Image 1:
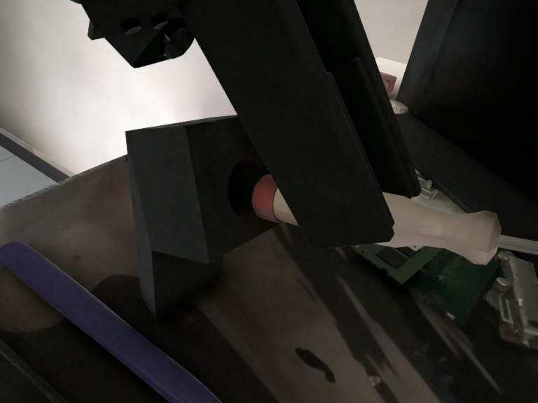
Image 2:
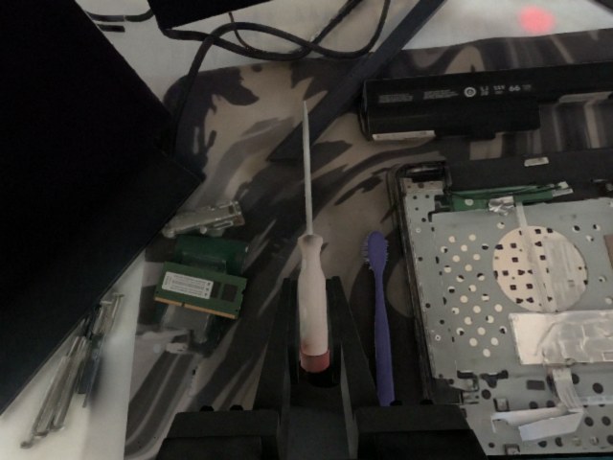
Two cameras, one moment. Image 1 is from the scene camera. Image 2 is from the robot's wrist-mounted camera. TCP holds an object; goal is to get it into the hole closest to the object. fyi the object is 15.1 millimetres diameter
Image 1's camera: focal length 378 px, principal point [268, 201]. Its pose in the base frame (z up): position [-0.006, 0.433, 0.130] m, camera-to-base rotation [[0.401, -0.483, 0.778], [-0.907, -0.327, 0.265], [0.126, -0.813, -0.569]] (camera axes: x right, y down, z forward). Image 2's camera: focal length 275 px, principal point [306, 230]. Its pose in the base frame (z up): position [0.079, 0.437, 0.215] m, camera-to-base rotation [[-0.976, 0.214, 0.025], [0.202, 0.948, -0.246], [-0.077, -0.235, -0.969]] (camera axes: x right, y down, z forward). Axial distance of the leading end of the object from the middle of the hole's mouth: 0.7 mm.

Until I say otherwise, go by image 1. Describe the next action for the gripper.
Swing the object's rear end 5 deg up in the image and 4 deg towards the camera, pivoting on its leading end. Shift the object 2 mm up in the image and 6 mm towards the camera. Then slide it straight in.
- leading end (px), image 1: [262, 195]
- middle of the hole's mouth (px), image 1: [249, 188]
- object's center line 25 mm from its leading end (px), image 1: [330, 208]
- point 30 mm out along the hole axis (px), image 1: [331, 193]
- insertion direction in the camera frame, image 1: [-0.79, -0.07, 0.62]
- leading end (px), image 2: [315, 366]
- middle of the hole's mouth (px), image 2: [324, 373]
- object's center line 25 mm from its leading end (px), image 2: [313, 318]
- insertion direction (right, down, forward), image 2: [0.02, 0.99, 0.17]
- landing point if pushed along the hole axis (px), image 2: [315, 367]
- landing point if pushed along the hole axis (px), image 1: [260, 195]
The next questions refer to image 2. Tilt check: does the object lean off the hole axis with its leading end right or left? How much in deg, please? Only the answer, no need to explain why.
1 deg right
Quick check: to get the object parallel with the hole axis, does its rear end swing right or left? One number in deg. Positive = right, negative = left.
1
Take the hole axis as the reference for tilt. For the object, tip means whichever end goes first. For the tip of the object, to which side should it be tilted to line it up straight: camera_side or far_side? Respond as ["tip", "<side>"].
["tip", "far_side"]
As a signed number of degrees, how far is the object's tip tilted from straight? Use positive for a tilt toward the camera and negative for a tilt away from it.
+7°
